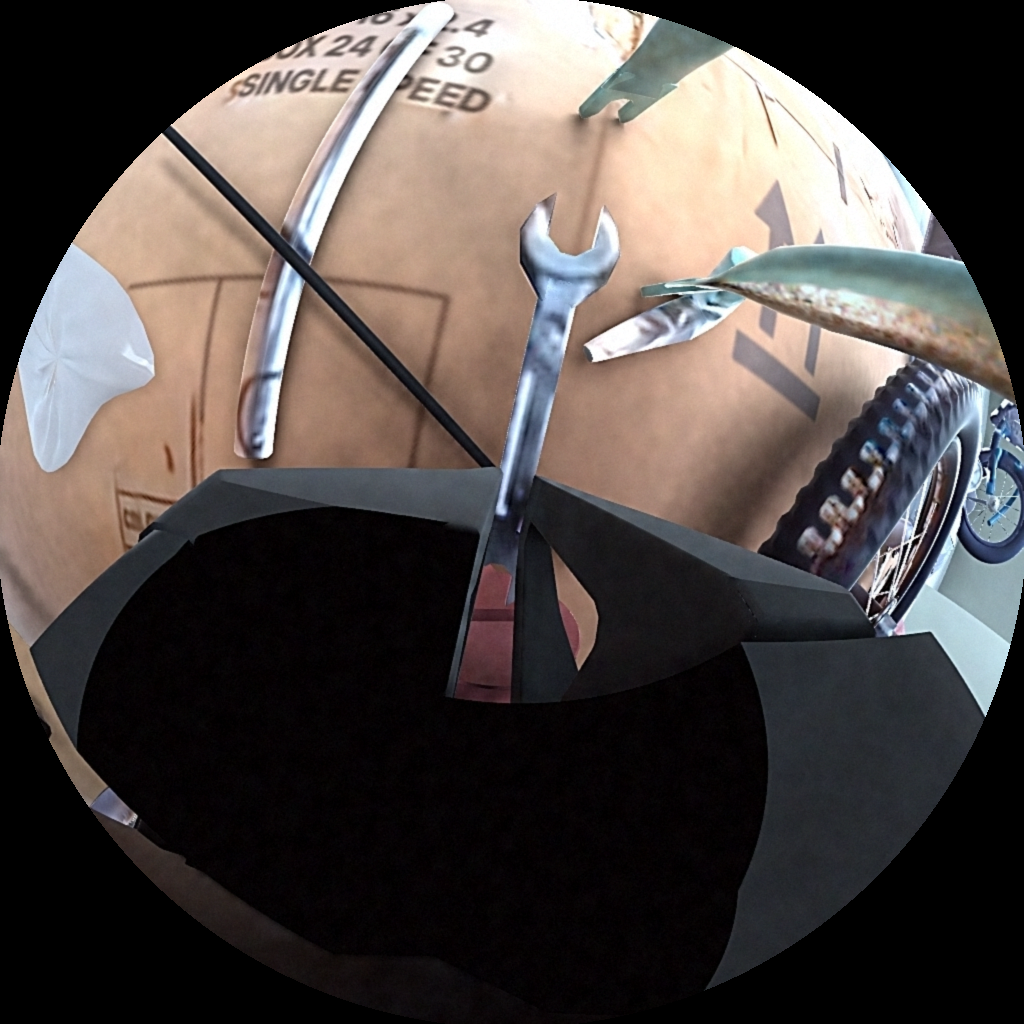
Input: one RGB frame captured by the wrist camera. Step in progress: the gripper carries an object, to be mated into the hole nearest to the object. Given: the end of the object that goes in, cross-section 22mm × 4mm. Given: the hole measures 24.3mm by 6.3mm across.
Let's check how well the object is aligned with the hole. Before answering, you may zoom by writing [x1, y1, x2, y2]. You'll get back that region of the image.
[350, 390, 690, 730]
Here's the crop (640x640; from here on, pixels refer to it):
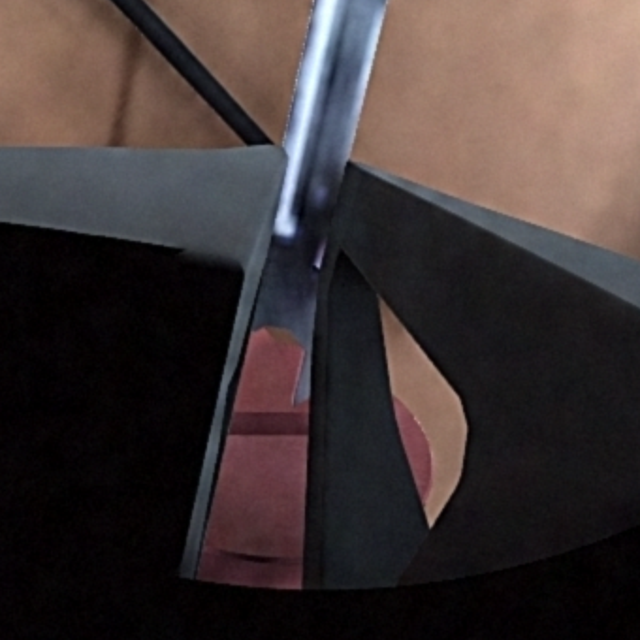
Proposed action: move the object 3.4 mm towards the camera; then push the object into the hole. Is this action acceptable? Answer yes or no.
No. Swing the object's rear end 6° away from the camera, pivoting on its leading end. Twist it 13° counterclockwise, as seen from its rear end. Then make that move, and slide it straight in.
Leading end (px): (260, 397)
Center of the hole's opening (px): (256, 423)
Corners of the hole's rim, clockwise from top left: (179, 410), (322, 412), (333, 435), (183, 434)
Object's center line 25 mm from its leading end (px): (290, 264)
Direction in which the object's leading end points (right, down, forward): [-0.21, 0.89, 0.41]
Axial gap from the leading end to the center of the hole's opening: 2.9 mm
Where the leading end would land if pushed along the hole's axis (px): (257, 411)
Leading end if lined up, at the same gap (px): (259, 409)
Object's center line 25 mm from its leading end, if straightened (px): (287, 257)
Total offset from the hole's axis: 3.4 mm
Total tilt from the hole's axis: 6°
